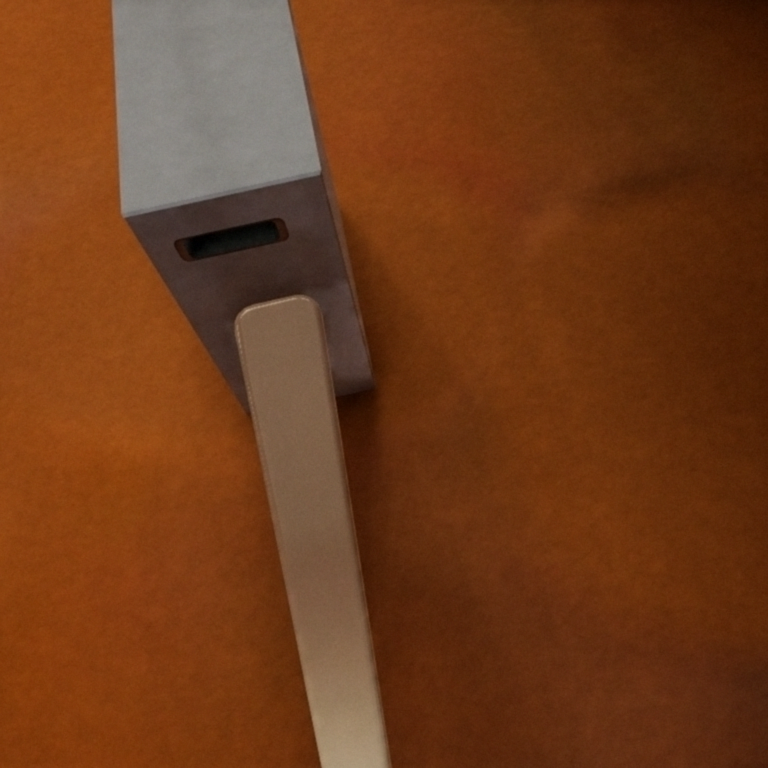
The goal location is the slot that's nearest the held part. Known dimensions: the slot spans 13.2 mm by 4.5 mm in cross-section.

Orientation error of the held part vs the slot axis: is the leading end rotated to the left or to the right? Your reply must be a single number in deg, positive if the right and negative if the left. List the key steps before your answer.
Leading end at (275, 303)
50 mm back along its center line: (343, 690)
If it were straight, that would be at (332, 690)
The difference has a component of 11.5 px to the right
At about 9.3 px/mm, that's 11.5 / 9.3 = 1.2 mm
Its tail end leans asin(1.2 / 50) = 1° that way, so its leading end points to the left
Answer: -1

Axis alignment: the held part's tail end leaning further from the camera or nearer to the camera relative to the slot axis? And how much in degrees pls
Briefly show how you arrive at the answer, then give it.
If it were straight, the held part would be seen about 56° from end-on
It's seen about 59° from end-on
Its tail end leans 59 - 56 = 3° further from the camera, so its leading end points nearer to the camera
Answer: Further, 3°
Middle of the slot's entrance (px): (232, 240)
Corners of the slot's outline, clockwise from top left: (181, 240), (274, 220), (281, 239), (191, 259)
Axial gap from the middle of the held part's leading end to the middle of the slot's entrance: 11.4 mm
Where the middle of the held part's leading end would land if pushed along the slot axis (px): (265, 237)
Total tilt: 4°
